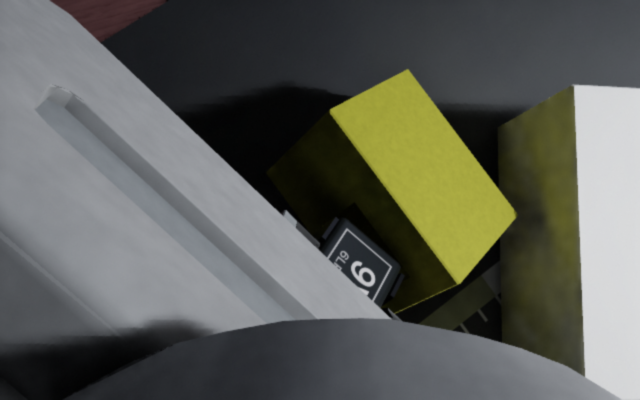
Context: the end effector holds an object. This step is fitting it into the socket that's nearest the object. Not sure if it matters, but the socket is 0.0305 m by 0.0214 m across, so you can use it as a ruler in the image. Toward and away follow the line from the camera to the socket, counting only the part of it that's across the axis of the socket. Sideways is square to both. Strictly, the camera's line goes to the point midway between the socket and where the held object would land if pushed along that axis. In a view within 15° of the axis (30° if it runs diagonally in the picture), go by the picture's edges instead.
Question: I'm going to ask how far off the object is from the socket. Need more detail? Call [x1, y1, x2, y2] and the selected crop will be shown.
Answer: [300, 140, 510, 350]
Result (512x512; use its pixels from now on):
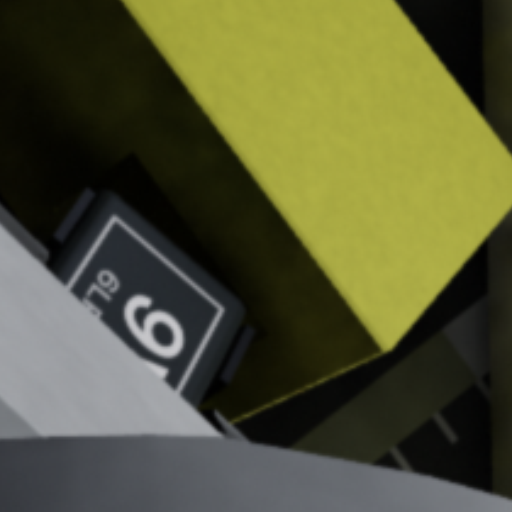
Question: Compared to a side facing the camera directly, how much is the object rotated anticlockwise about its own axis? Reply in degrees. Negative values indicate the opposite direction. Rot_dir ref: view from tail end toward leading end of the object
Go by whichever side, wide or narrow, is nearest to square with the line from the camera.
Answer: -13
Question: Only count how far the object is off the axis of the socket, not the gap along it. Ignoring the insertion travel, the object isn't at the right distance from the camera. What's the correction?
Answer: Move it farther from the camera.
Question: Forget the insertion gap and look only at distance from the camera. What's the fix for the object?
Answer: Move it away from the camera.
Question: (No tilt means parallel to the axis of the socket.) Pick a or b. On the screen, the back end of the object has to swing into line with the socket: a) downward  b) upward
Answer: b
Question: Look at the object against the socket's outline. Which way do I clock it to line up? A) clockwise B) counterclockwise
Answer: A
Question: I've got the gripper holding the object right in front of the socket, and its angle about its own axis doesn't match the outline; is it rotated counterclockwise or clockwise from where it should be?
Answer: It's rotated 5° counterclockwise from where it should be.
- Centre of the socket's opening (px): [153, 272]
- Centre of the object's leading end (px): [143, 270]
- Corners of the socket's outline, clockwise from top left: [47, 214], [133, 151], [269, 334], [172, 384]
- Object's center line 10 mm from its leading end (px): [113, 319]
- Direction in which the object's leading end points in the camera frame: [0.44, -0.58, 0.69]
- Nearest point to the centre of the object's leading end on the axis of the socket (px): [137, 286]
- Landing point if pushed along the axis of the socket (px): [160, 256]
